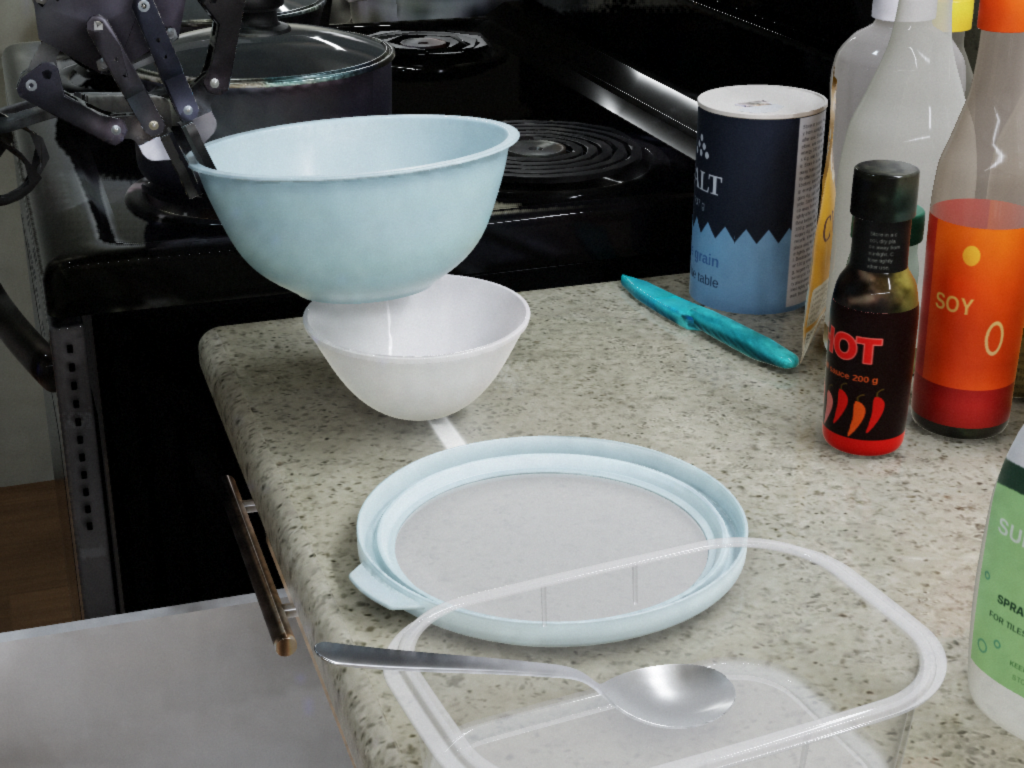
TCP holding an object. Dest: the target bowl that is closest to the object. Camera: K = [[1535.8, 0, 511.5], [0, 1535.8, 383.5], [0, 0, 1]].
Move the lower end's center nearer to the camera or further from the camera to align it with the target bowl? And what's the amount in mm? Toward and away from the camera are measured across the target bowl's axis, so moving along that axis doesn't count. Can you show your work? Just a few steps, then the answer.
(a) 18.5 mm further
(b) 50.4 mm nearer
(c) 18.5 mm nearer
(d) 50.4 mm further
Lower end at [366, 284], target bowl at [416, 314]
Gap along the axis ≈ 12.4 mm
Pushed straight in, it lands at [366, 304]
Its miss has a component of 11.3 px further from the camera
Scale that way ≈ 0.61 px/mm
Offset = 11.3 / 0.61 = 18.5 mm
=> c
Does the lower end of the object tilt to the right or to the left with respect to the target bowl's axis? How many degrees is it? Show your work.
Lower end at [366, 284]
50 mm back along its center line: [358, 198]
If it were straight, that would be at [363, 200]
The difference has a component of 4.7 px to the left
At about 1.79 px/mm, that's 4.7 / 1.79 = 2.6 mm
Its upper end leans asin(2.6 / 50) = 3° that way, so its lower end points to the right
=> 3 degrees right
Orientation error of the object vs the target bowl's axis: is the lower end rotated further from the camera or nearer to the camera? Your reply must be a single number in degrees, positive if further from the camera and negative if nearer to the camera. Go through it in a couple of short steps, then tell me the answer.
If it were straight, the object would be seen about 70° from end-on
It's seen about 75° from end-on
Its upper end leans 75 - 70 = 5° further from the camera, so its lower end points nearer to the camera
=> -5
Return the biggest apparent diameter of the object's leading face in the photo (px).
143
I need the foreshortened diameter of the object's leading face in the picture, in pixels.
37
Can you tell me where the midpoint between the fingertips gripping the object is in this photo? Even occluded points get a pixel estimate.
[205, 188]
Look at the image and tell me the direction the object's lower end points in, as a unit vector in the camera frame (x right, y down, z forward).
[0.06, 0.94, 0.32]
